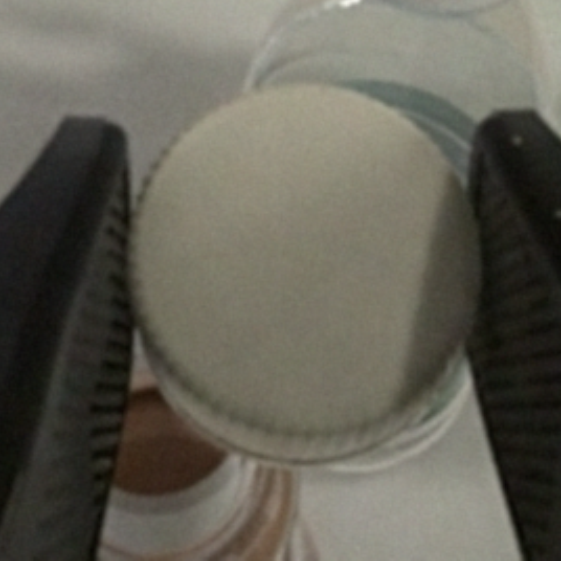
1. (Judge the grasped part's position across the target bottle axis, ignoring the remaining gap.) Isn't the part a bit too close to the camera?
Yes
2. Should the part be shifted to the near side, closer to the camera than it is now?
No
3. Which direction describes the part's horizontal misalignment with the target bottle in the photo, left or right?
Right
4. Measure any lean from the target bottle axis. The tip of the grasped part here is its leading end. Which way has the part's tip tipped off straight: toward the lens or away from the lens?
Away from the lens, by 12°.
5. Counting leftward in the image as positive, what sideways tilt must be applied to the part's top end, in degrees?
-2°
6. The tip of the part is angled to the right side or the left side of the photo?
It is angled to the right side.
